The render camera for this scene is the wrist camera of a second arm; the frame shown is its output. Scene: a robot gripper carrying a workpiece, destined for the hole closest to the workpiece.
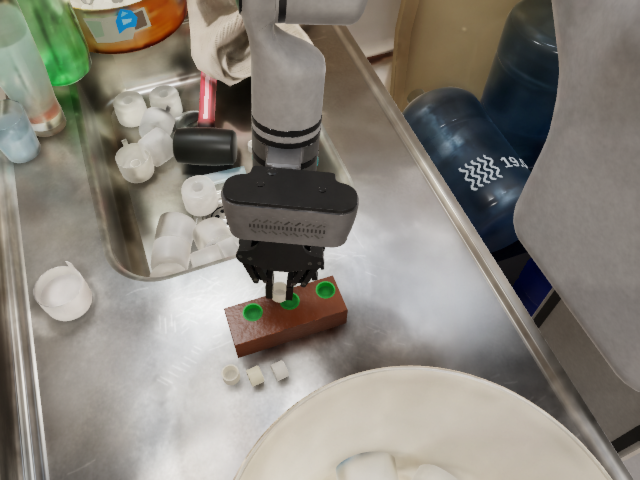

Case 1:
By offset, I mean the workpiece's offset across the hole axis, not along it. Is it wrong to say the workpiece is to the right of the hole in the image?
Yes
